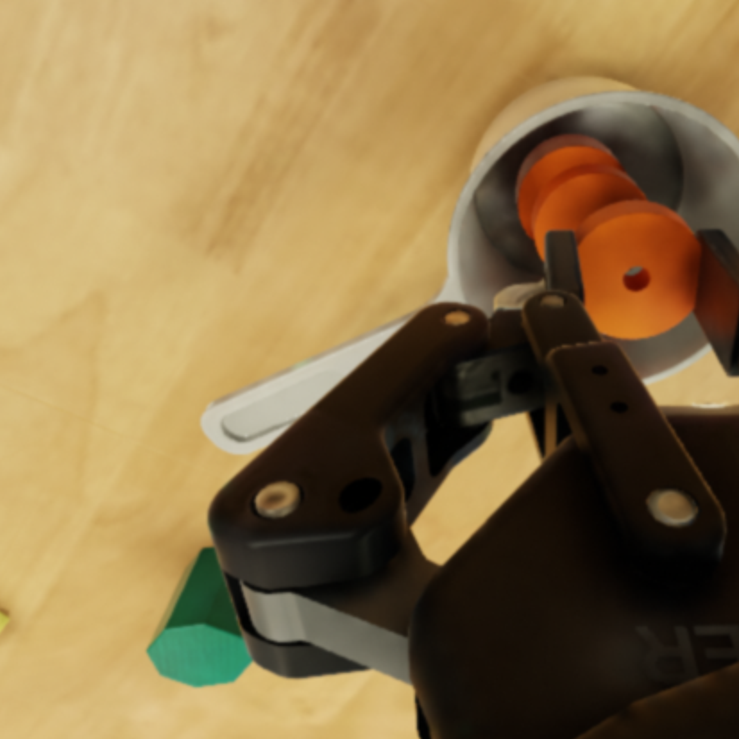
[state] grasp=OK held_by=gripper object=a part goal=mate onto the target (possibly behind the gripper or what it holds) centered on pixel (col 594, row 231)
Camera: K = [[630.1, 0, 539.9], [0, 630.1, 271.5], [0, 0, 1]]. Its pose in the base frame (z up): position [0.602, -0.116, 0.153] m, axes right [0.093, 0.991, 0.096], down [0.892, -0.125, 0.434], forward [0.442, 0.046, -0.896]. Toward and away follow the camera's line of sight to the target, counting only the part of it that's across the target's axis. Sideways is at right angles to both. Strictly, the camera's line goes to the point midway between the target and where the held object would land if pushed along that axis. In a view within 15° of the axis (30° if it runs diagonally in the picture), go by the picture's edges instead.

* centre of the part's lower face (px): (630, 263)
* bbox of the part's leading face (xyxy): [564, 199, 696, 321]
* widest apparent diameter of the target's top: 121 px
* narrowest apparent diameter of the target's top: 110 px
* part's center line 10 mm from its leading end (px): (636, 279)
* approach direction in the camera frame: [-0.10, -0.43, 0.90]
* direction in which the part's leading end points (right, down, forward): [-0.03, -0.43, 0.90]
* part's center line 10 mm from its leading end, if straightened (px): (639, 279)
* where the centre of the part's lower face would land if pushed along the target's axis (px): (614, 232)
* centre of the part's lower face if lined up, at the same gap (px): (608, 261)
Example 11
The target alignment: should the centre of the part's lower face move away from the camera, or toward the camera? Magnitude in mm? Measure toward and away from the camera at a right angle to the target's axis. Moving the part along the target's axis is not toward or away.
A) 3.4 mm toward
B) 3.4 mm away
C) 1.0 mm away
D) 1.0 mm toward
A
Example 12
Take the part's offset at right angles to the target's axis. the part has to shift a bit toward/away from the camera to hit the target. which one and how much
toward, 3.4 mm
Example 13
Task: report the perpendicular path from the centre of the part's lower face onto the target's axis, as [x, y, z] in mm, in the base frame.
[-1.3, -6.1, 0.0]
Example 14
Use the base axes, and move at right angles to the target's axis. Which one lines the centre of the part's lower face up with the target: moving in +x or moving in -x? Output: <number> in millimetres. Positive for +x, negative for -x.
-1.3
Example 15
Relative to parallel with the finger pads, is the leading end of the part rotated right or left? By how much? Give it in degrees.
0°
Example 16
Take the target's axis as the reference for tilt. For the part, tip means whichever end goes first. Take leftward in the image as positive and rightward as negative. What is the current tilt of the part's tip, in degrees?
-3°
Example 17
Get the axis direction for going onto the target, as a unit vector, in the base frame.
[0.00, 0.00, -1.00]
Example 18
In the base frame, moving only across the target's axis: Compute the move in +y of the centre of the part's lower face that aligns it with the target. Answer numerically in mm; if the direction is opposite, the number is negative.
-6.1
